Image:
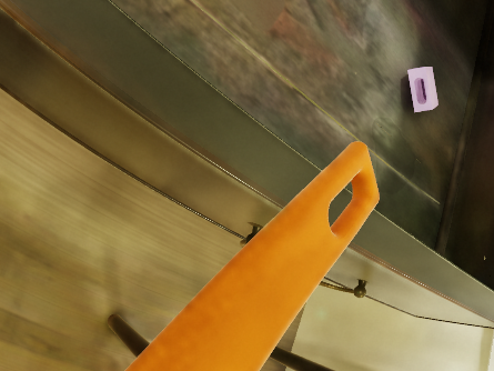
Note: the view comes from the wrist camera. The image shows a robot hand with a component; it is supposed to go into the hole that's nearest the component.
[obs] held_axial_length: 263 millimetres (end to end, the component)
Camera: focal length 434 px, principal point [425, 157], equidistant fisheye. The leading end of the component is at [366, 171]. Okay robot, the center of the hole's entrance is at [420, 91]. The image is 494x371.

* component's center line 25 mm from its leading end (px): [336, 208]
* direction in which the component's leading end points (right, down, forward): [0.20, -0.36, 0.91]
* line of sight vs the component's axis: 30 degrees

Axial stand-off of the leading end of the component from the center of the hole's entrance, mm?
Can't tell exactly when looking along the axis: about 189 to 226 mm. A side view would help.
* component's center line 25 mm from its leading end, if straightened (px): [341, 193]
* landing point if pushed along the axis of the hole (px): [437, 107]

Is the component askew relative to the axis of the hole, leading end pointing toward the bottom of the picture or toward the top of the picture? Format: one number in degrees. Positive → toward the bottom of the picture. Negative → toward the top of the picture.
-10

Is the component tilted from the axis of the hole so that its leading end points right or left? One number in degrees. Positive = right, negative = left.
4

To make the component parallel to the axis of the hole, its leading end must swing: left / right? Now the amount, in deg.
left, 4 degrees

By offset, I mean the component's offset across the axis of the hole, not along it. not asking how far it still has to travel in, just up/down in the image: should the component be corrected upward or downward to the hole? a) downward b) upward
b

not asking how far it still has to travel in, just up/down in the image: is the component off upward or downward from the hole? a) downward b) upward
a
